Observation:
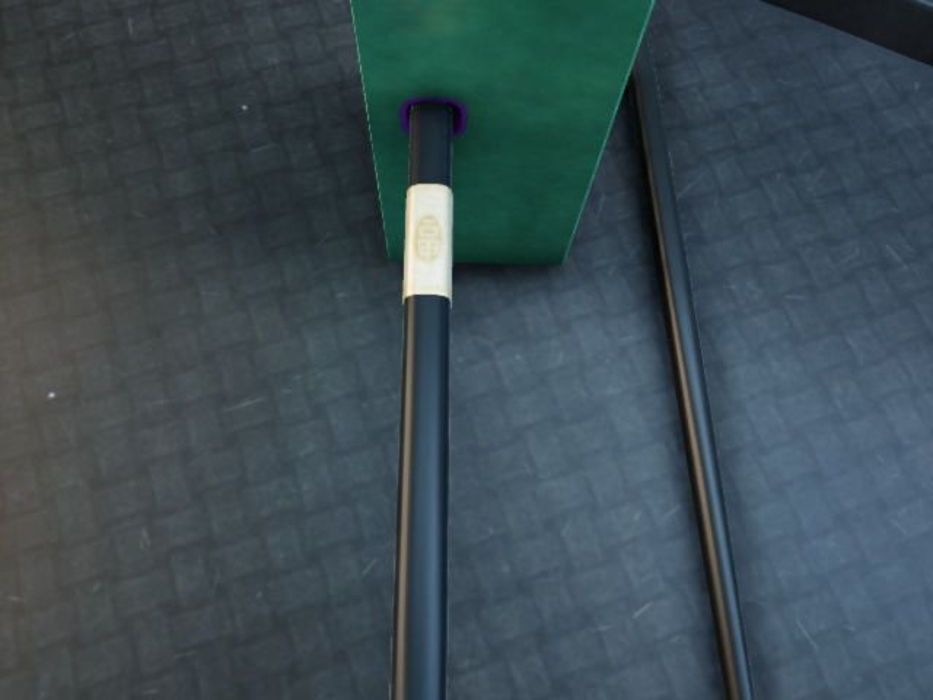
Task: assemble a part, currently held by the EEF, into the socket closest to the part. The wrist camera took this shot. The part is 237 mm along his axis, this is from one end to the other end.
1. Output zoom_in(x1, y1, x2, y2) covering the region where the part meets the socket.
zoom_in(310, 30, 530, 250)
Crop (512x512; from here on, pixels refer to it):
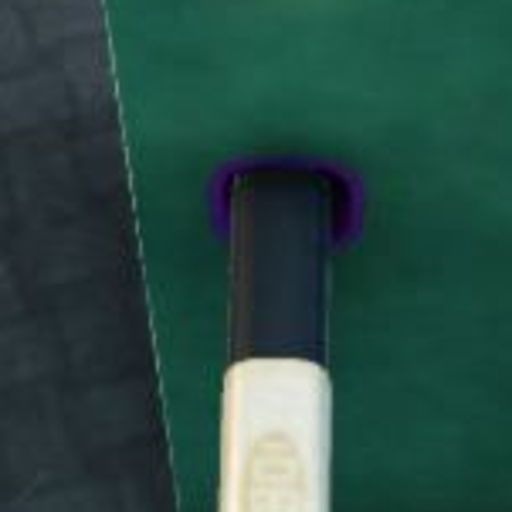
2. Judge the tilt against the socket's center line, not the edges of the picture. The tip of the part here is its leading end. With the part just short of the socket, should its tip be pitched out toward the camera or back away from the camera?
Out toward the camera
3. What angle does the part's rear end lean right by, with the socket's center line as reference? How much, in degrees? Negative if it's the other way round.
1
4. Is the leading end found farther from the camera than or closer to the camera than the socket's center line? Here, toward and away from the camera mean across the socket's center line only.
Closer
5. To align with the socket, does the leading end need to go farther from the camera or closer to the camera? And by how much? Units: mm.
3.3 mm farther
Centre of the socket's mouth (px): (286, 206)
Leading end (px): (281, 189)
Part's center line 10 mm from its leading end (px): (279, 302)
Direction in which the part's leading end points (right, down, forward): [0.00, -0.93, 0.37]
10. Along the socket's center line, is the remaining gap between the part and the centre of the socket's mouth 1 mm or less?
Yes
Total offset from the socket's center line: 3.3 mm
